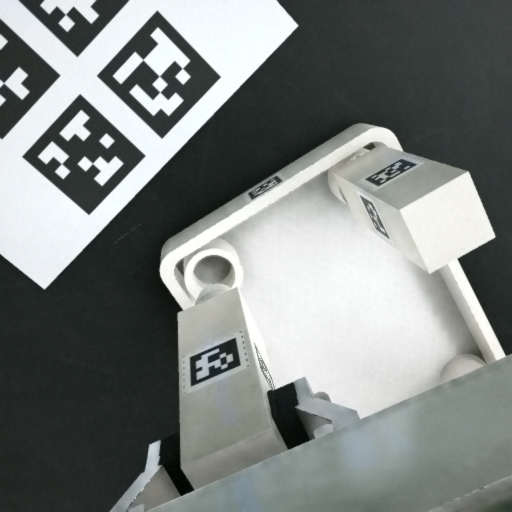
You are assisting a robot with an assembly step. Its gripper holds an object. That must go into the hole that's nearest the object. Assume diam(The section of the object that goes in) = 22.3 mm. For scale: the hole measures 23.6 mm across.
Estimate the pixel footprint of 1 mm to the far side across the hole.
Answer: 1.7

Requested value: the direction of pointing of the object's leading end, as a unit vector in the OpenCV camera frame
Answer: [-0.13, -0.38, 0.92]

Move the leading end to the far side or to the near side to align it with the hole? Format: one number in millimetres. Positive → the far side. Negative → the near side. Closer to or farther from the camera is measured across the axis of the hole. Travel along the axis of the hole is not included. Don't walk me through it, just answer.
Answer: -3

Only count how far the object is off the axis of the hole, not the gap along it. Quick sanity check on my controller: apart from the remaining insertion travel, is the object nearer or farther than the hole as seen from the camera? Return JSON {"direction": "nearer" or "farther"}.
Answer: {"direction": "farther"}

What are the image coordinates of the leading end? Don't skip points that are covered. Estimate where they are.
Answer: (216, 300)

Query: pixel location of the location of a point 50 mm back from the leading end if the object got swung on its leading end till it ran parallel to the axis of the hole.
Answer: (224, 342)

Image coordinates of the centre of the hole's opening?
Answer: (213, 276)

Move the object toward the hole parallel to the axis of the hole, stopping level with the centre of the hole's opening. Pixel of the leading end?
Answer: (213, 280)

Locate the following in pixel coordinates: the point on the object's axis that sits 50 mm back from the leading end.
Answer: (225, 353)

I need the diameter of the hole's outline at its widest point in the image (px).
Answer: 44 px

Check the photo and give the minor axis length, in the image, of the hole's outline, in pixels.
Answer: 41 px

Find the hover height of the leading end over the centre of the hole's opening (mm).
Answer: 31 mm

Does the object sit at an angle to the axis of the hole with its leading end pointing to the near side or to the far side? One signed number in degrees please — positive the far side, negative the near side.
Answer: -5.7
